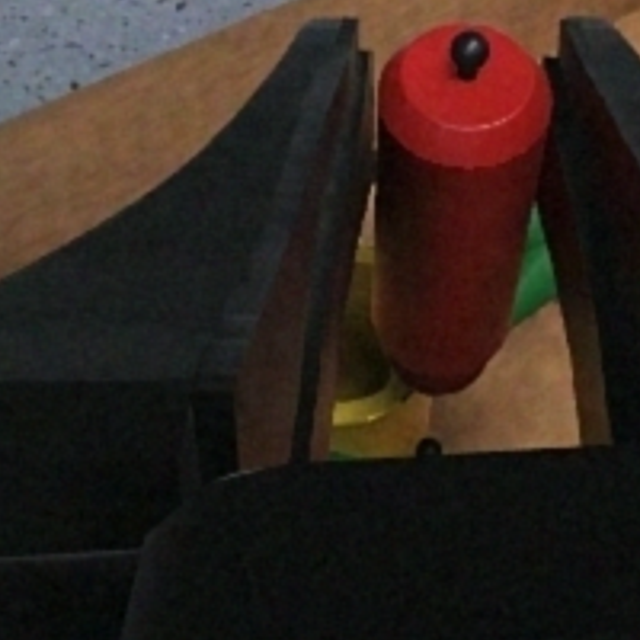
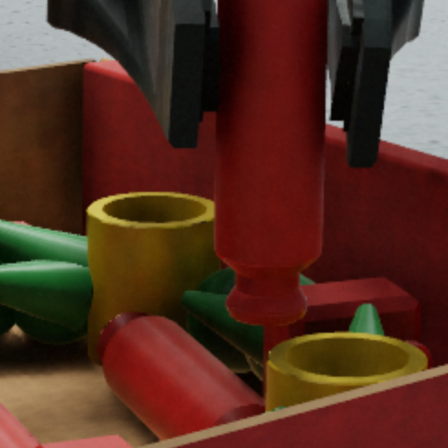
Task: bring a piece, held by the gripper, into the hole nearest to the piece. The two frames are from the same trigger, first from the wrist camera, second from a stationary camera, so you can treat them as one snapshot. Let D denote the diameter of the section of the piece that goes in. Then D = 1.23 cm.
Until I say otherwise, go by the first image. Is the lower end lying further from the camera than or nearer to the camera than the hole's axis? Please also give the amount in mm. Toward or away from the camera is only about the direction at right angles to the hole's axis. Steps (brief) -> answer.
The first image: lower end at (437, 351), hole at (343, 328)
The second image: lower end at (266, 315), hole at (347, 357)
Let g be the gap along the axis, d the offset away from the first image's camera, and s the offset to the right in the first image
s ≈ 11.7 mm
In the first image it looks -3.2 mm out along the axis: 0.45 g + 0.89 d - 0.07 s = -3.2
In the second image it looks 6.0 mm out along the axis: 0.95 g - 0.32 d - 0.04 s = 6.0
Solving: g = 5.0 mm, d = -5.2 mm
Answer: 5.2 mm nearer
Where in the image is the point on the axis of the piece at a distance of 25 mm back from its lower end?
(449, 240)
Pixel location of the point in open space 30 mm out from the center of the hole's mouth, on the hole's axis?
(343, 195)
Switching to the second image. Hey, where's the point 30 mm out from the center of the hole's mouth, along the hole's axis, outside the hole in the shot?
(352, 162)
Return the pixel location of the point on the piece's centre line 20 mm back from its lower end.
(269, 186)
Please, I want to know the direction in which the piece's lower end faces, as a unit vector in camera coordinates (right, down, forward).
[-0.05, 0.96, 0.28]
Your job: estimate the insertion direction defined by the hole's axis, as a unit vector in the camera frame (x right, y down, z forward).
[-0.04, 0.96, 0.28]
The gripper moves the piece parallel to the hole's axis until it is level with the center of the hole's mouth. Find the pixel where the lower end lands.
(266, 347)
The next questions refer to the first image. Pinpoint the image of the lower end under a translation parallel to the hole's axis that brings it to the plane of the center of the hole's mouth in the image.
(435, 370)
